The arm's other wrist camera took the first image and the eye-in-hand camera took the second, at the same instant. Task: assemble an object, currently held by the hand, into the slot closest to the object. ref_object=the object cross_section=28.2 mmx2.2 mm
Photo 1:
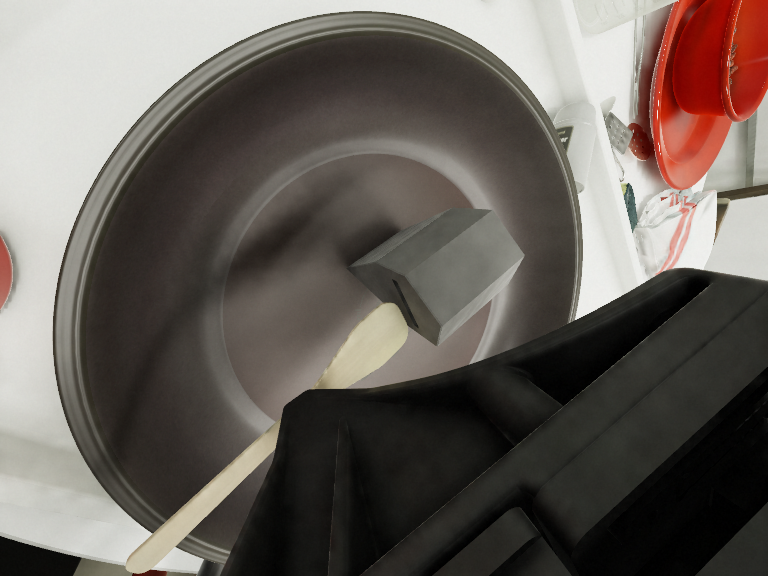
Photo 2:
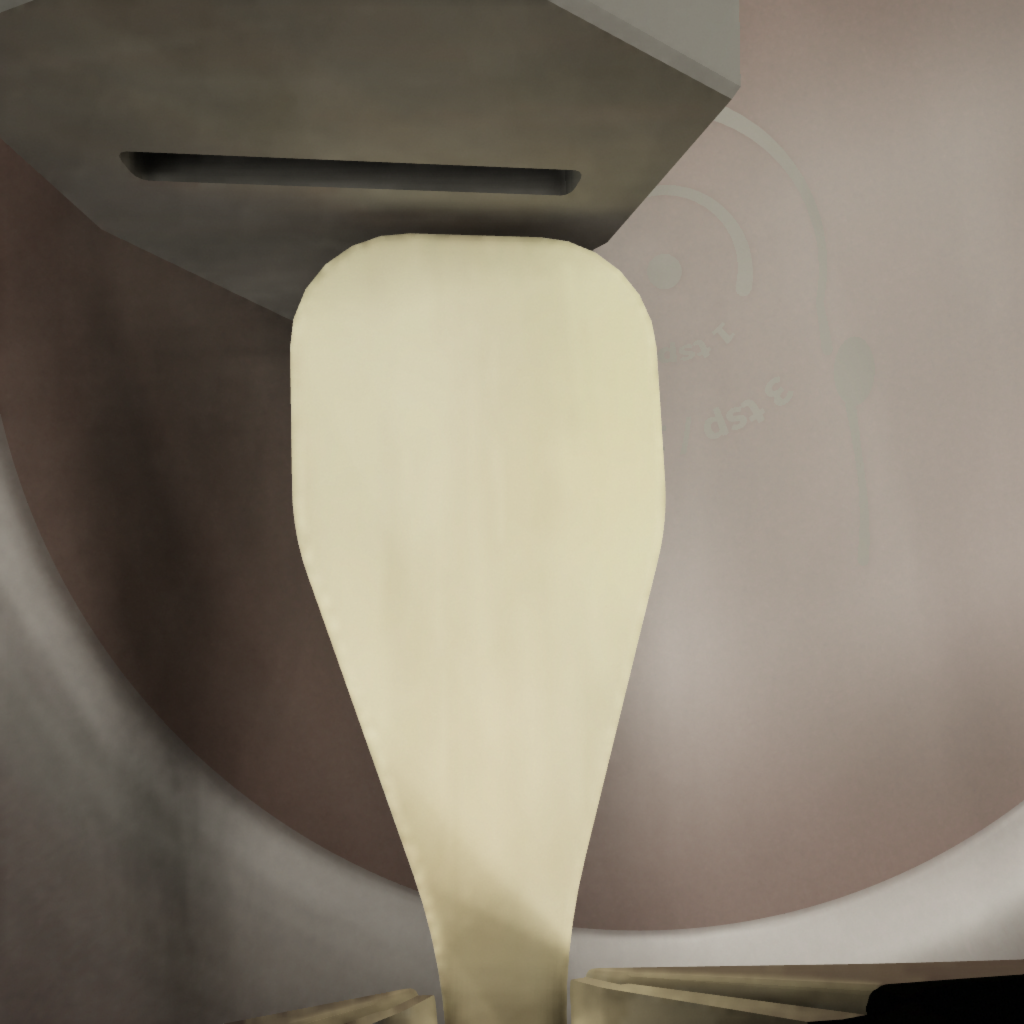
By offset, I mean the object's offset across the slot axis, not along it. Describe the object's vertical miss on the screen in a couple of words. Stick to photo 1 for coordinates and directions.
Too far down
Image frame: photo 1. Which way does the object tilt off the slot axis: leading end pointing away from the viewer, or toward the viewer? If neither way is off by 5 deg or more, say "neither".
away
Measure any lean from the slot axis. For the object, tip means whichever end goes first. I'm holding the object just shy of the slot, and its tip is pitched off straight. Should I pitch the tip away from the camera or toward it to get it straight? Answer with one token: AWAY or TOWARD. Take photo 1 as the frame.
TOWARD
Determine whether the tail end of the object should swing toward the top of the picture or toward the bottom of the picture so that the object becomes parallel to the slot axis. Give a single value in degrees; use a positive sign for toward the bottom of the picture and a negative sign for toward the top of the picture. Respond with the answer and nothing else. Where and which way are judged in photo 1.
-4
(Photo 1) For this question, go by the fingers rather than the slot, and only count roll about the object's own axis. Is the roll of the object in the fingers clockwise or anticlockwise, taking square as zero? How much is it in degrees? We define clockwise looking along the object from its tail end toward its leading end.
clockwise, 6 deg
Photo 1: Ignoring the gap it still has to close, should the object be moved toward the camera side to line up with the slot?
Yes
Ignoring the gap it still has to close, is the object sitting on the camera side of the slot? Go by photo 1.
No
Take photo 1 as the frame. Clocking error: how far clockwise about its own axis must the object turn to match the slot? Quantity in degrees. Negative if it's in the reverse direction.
+1
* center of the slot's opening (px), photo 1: (406, 305)
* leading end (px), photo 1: (402, 315)
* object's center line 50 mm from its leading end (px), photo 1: (323, 389)
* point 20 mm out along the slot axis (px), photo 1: (372, 331)
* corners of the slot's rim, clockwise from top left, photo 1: (391, 278), (396, 281), (419, 329), (414, 325)
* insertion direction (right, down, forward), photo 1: [0.77, -0.58, 0.26]
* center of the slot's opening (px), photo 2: (362, 175)
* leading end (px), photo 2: (475, 238)
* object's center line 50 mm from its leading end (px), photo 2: (501, 904)
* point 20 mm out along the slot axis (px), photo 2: (373, 466)
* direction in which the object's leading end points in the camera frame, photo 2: [-0.04, -0.99, 0.10]
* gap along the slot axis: 2.2 mm
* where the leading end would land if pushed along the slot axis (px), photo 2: (474, 210)
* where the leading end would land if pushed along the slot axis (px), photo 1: (405, 313)
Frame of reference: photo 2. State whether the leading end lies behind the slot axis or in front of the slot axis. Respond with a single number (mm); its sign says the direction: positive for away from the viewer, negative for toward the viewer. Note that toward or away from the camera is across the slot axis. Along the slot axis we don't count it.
+6.2
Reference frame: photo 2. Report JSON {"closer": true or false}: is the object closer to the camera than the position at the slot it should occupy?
{"closer": false}
